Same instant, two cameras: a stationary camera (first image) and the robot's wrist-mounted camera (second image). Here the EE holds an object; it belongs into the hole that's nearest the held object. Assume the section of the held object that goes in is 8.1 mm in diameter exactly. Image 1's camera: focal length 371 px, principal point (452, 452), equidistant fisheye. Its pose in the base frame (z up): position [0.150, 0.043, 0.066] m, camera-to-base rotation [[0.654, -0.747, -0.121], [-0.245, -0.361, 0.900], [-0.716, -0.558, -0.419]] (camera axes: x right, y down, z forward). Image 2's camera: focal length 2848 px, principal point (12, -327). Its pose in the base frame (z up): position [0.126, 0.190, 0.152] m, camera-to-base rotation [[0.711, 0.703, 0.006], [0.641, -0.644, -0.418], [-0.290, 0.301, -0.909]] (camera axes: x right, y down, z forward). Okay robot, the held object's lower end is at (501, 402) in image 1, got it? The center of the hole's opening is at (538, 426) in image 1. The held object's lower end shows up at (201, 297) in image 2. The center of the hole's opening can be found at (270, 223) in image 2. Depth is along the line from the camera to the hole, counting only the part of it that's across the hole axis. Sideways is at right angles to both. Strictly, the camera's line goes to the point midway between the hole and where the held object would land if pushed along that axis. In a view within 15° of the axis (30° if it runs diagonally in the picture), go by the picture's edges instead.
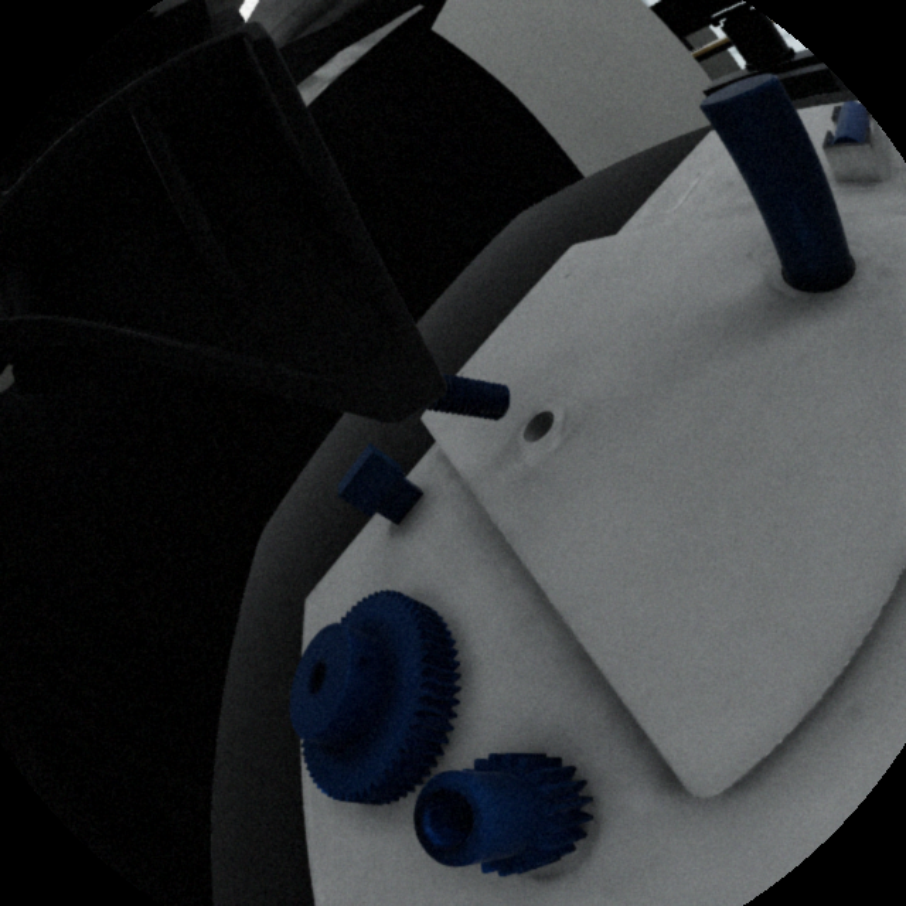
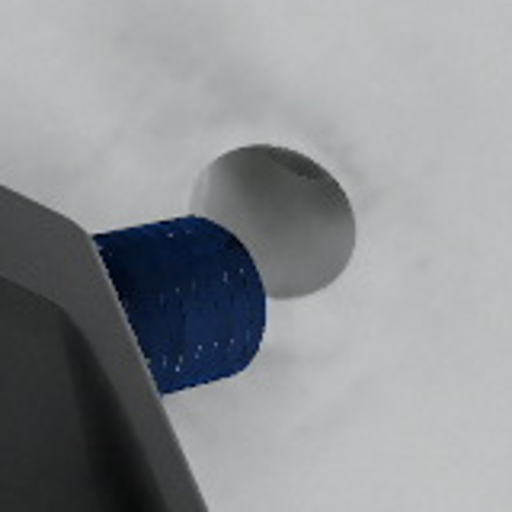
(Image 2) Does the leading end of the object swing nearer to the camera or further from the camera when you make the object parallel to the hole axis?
nearer
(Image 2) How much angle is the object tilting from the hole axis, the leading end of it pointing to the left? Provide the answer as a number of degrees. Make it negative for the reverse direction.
-29.0
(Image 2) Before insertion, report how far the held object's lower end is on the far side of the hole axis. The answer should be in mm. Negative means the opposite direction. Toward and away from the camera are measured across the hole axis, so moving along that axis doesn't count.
-1.1
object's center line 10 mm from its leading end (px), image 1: (459, 395)
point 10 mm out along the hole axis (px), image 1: (510, 399)
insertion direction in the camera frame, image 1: [0.72, 0.56, 0.42]
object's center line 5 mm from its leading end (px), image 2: (138, 312)
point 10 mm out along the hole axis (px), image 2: (228, 319)
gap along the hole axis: 11.1 mm
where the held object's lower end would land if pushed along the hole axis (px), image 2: (249, 193)
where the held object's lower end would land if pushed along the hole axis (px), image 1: (531, 431)
